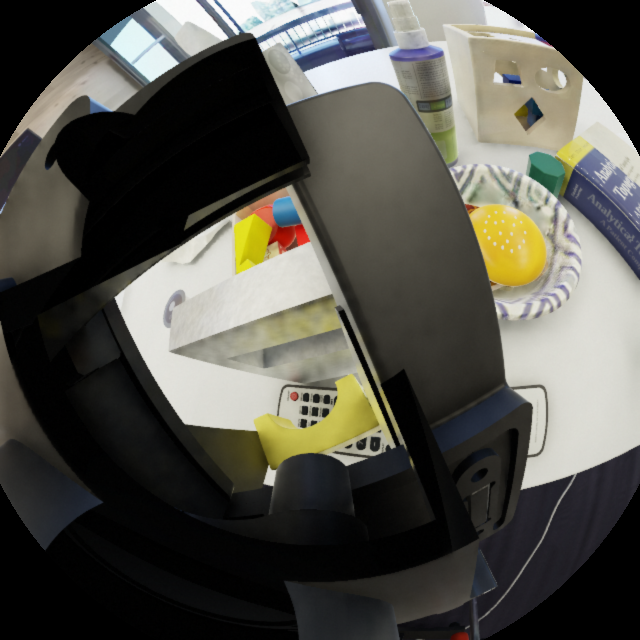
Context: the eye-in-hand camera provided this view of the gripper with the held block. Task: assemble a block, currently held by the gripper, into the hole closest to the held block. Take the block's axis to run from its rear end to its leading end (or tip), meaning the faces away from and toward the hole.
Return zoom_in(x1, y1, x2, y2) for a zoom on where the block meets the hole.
zoom_in(180, 310, 400, 530)
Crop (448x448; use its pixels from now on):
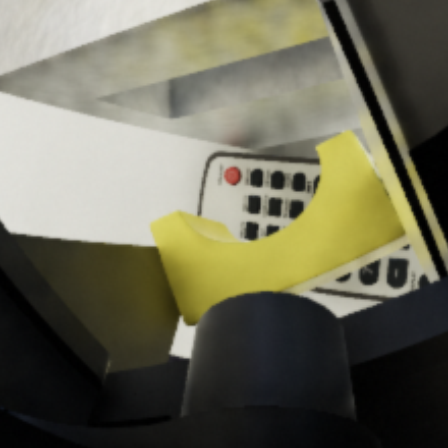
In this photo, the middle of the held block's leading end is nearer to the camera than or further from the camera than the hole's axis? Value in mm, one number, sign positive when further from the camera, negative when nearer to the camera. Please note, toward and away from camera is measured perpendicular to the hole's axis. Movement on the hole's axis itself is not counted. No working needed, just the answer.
24.1
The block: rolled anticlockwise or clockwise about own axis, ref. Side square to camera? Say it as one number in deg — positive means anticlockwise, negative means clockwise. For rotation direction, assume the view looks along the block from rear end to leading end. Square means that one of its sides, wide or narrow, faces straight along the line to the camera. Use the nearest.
15.5
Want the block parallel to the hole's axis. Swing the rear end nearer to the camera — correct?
no
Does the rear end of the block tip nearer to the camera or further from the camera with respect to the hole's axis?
nearer
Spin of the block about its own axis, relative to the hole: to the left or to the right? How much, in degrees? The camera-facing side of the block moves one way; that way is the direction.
right, 8.4°
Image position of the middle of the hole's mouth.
[233, 86]
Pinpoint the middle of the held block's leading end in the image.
[263, 188]
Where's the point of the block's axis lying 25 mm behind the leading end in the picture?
[297, 272]
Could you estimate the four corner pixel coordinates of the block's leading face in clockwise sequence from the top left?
[147, 222], [349, 125], [369, 153], [198, 234]
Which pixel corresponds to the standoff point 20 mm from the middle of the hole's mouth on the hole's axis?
[242, 169]
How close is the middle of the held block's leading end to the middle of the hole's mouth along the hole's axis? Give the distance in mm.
23.1 mm
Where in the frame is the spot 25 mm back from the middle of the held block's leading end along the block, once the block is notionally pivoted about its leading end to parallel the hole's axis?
[275, 278]
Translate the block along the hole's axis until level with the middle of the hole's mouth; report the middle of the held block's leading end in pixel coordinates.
[254, 108]
